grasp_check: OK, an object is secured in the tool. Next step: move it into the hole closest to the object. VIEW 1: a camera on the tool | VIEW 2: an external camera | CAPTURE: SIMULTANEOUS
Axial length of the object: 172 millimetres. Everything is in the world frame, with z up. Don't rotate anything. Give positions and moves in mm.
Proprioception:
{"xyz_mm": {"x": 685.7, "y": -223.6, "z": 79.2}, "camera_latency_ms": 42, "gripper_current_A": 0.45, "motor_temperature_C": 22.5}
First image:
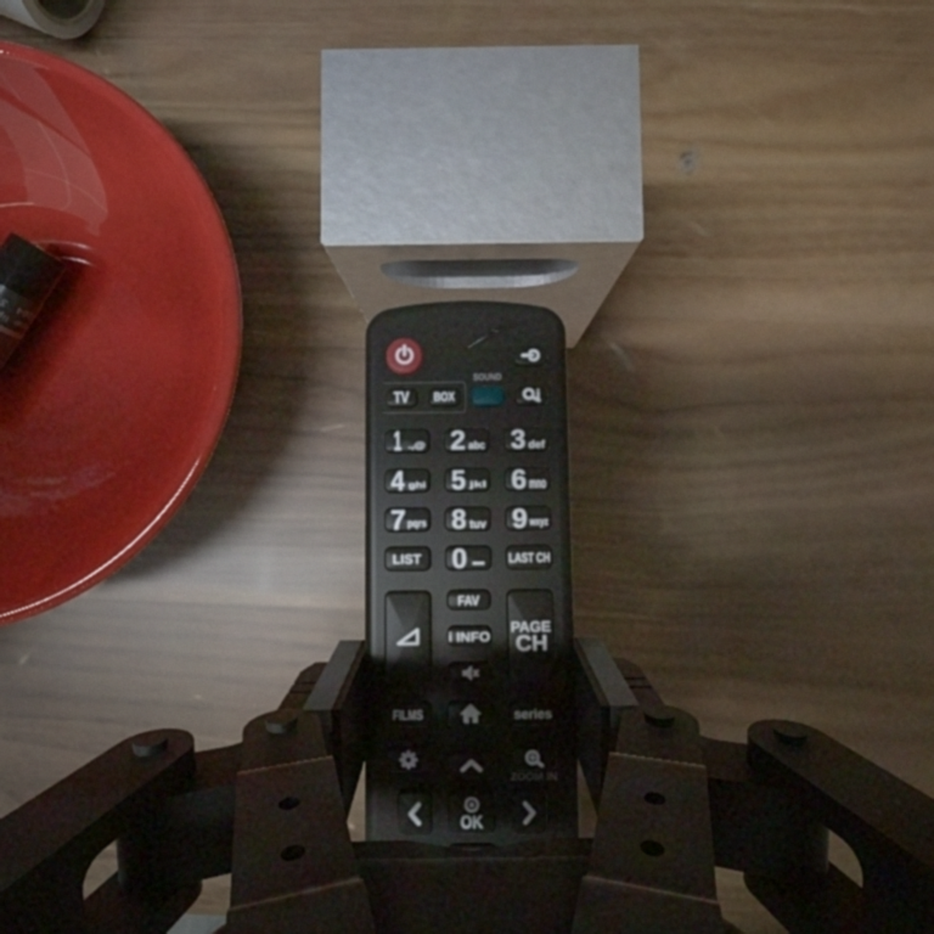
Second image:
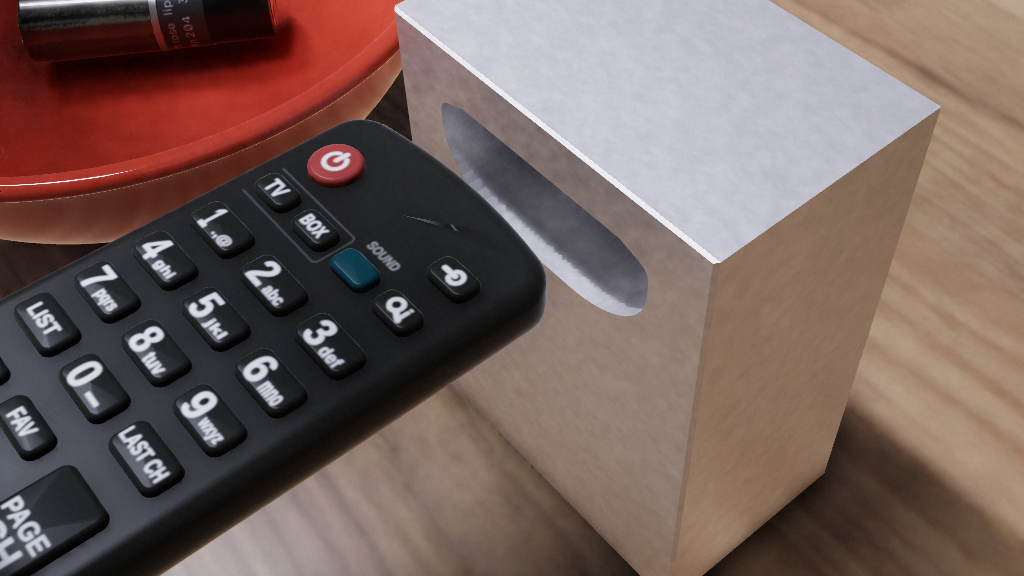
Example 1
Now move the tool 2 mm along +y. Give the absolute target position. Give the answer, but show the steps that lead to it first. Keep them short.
Now at {"x": 685.7, "y": -223.6, "z": 79.2}
Move by {"x": 0.0, "y": 2.0, "z": 0.0}
x: 685.7 + 0.0 = 685.7
y: -223.6 + 2.0 = -221.6
z: 79.2 + 0.0 = 79.2
=> {"x": 685.7, "y": -221.6, "z": 79.2}
